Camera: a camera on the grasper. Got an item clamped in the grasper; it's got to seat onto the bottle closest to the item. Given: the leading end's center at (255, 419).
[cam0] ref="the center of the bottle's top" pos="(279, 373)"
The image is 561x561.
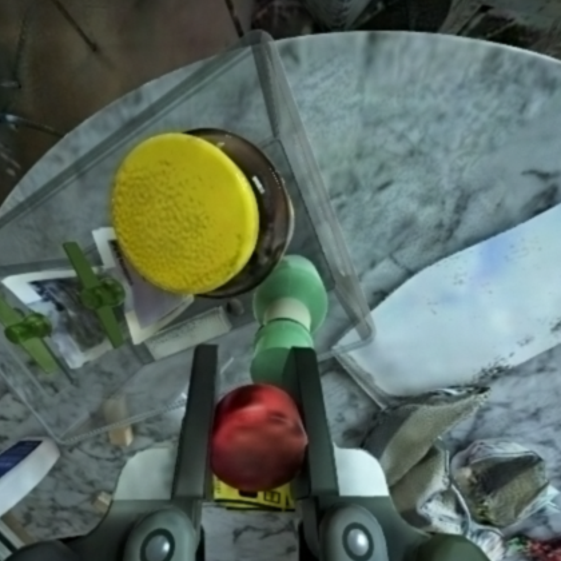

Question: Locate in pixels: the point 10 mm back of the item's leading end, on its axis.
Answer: (257, 448)

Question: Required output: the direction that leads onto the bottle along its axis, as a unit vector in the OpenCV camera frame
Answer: [0.14, -0.35, 0.92]

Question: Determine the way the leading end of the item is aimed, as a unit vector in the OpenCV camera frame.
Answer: [-0.04, -0.35, 0.94]

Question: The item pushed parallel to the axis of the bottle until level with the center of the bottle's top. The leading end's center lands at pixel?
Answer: (266, 373)

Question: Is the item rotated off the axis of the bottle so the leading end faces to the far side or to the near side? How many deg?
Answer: far side, 2.2 deg
